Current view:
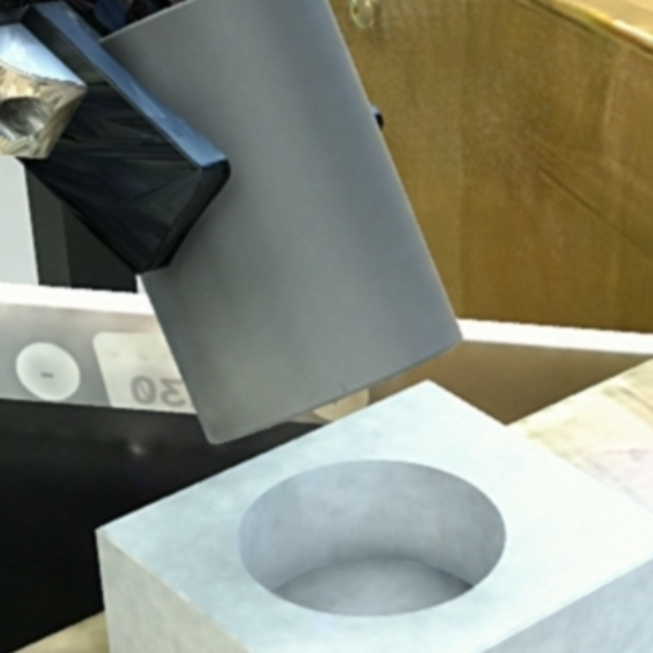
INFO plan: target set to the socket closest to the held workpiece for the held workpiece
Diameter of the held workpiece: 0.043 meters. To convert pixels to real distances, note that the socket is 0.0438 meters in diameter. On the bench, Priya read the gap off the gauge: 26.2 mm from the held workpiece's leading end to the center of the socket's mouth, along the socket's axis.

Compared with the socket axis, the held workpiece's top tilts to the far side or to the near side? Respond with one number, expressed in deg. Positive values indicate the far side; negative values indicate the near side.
28
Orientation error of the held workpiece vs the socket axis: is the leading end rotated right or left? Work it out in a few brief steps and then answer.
Leading end at (337, 392)
50 mm back along its center line: (213, 91)
If it were straight, that would be at (326, 94)
The difference has a component of 117.7 px left
At about 6.74 px/mm, that's 117.7 / 6.74 = 17.5 mm
Its top leans asin(17.5 / 50) = 20° that way, so its leading end points right
Answer: right
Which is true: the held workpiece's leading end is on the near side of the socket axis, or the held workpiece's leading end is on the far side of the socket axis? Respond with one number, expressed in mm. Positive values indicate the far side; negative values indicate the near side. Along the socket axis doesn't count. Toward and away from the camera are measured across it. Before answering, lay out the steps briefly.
Leading end at (337, 392), socket at (371, 534)
Gap along the axis ≈ 26.2 mm
Pushed straight in, it lands at (342, 528)
Its miss has a component of 6.2 px to the far side
Scale that way ≈ 3.56 px/mm
Offset = 6.2 / 3.56 = 1.7 mm
Answer: 1.7
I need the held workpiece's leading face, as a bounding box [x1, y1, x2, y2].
[210, 339, 464, 445]
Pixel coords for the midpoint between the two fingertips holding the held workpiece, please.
(277, 206)
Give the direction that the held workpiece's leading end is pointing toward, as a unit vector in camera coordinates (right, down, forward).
[0.38, 0.92, 0.10]
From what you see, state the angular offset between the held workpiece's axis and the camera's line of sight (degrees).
87°
